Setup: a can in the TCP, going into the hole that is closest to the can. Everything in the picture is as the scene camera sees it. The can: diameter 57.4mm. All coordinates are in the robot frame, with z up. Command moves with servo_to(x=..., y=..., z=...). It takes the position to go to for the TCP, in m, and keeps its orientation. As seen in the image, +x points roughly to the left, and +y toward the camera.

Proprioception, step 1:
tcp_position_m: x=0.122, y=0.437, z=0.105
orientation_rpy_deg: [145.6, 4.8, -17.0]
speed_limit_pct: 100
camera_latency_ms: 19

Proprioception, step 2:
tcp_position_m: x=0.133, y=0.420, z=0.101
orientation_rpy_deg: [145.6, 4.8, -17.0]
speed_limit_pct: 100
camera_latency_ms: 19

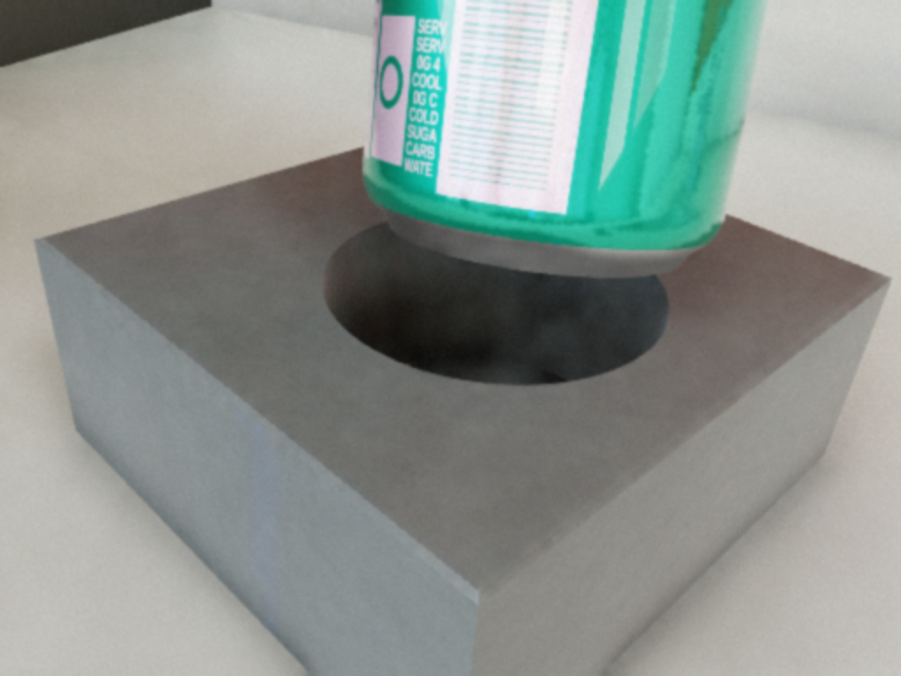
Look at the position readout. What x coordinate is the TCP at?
0.133
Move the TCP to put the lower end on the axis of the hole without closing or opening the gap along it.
servo_to(x=0.139, y=0.420, z=0.101)
